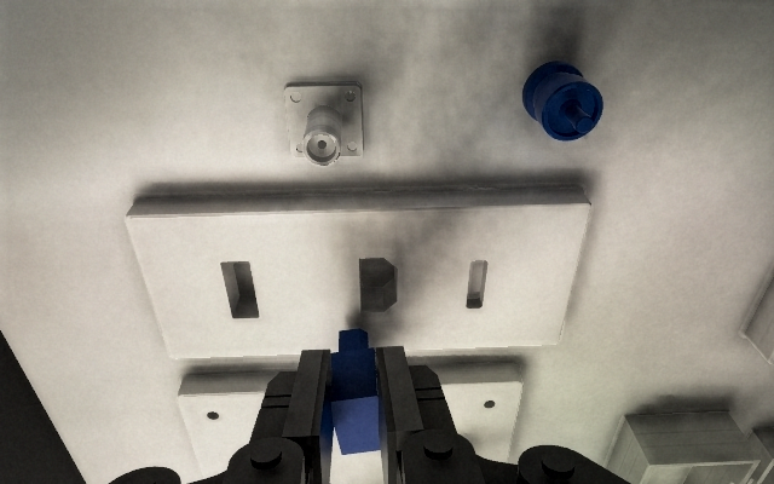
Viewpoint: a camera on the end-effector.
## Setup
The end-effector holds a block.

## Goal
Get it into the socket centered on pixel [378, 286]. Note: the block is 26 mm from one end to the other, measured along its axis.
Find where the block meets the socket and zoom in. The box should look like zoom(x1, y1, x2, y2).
zoom(220, 200, 470, 450)
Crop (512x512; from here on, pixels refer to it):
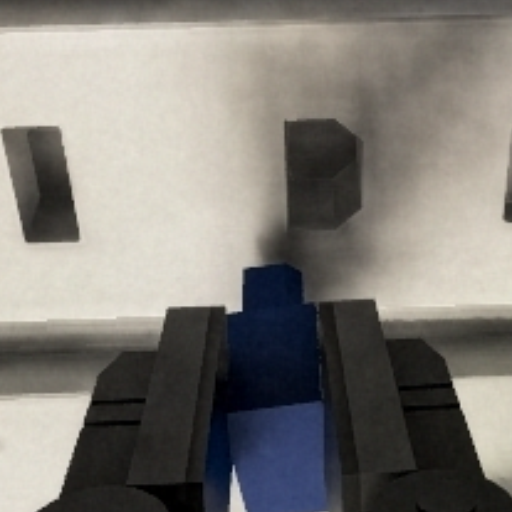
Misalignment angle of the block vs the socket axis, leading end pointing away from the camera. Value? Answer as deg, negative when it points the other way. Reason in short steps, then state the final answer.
If it were straight, the block would be seen about 45° from end-on
It's seen about 45° from end-on
Its back end leans 45 - 45 = 0°
Final answer: 0
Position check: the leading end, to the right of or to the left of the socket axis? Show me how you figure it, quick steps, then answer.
Leading end at (280, 307), socket at (323, 176)
Gap along the axis ≈ 3.4 mm
Pushed straight in, it lands at (280, 290)
Its miss has a component of 45.9 px to the left
Scale that way ≈ 7.22 px/mm
Offset = 45.9 / 7.22 = 6.4 mm
Final answer: Left
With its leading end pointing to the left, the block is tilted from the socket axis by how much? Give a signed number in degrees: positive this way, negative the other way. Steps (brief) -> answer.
Leading end at (280, 307)
20 mm back along its center line: (282, 423)
If it were straight, that would be at (280, 423)
The difference has a component of 2.3 px to the right
At about 7.97 px/mm, that's 2.3 / 7.97 = 0.3 mm
Its back end leans asin(0.3 / 20) = 1° that way, so its leading end points to the left
Final answer: 1
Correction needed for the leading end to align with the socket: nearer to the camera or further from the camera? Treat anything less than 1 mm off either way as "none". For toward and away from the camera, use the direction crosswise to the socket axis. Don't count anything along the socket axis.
Nearer
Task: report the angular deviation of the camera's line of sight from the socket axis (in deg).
39°
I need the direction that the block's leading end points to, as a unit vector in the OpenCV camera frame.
[-0.06, -0.56, 0.83]
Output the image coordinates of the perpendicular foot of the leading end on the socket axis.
(324, 193)
